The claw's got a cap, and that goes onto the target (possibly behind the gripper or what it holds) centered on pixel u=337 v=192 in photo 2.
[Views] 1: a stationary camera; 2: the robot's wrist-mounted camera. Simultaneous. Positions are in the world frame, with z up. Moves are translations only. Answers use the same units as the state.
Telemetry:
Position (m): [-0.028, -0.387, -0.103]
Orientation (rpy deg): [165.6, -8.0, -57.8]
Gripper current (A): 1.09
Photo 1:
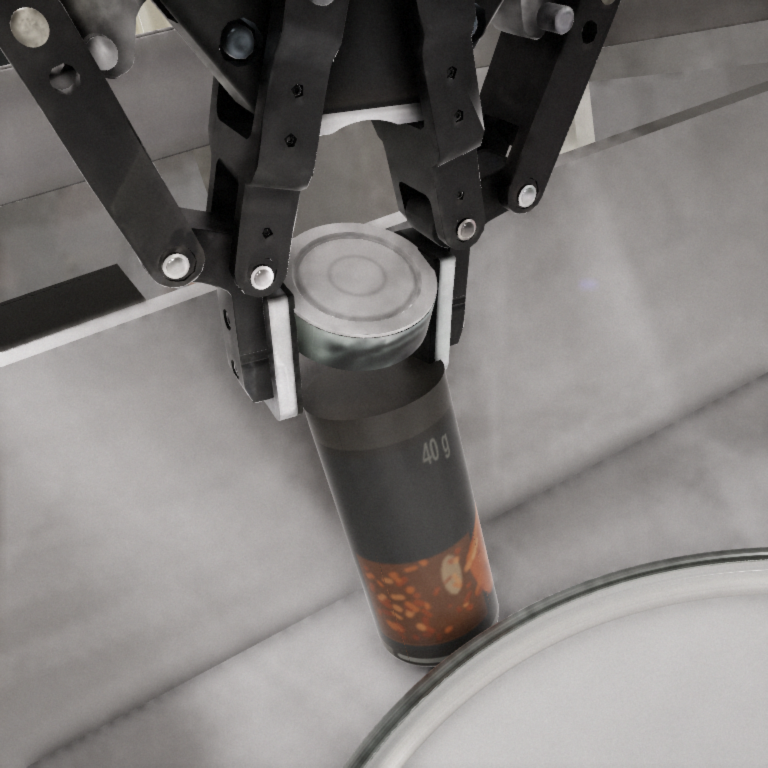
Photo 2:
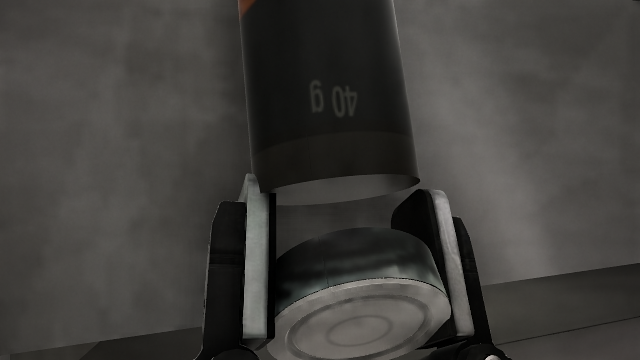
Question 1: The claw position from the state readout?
[-0.028, -0.387, -0.103]
